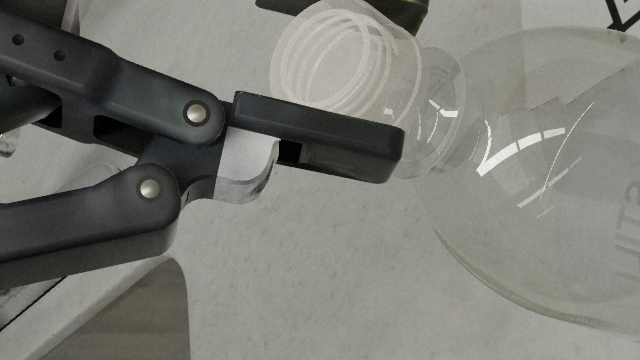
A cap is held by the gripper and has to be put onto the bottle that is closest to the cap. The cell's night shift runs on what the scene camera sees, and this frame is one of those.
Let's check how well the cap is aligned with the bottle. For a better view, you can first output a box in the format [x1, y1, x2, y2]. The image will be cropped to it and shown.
[230, 0, 470, 240]
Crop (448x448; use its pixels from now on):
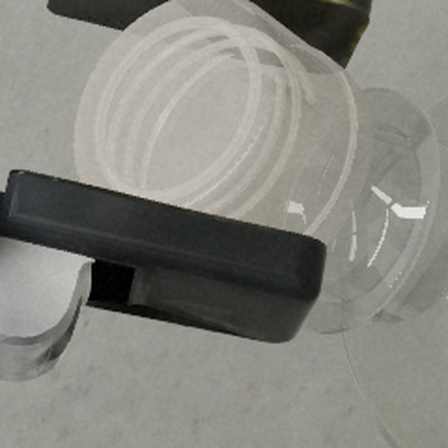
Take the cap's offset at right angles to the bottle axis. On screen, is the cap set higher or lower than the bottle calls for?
higher
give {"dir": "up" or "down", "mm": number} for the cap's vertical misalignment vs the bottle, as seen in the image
{"dir": "up", "mm": 1.0}
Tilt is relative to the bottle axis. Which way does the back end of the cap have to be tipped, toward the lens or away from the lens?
Away from the lens
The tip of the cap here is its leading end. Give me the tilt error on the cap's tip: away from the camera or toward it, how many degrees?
Away from the camera, 14°
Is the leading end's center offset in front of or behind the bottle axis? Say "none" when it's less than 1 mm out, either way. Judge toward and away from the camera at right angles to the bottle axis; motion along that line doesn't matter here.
Behind
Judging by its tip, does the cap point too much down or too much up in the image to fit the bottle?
down
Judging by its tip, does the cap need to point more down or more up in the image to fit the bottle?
up
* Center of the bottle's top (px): (336, 204)
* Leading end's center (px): (263, 169)
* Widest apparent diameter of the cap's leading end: 257 px
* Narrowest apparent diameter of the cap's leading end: 189 px
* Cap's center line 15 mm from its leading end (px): (192, 120)
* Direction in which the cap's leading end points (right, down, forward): [0.57, 0.34, 0.75]
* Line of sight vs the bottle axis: 54°
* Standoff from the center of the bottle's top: 11.1 mm
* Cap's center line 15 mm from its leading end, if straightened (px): (164, 132)
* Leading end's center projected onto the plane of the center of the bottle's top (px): (333, 195)
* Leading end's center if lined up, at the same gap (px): (266, 178)
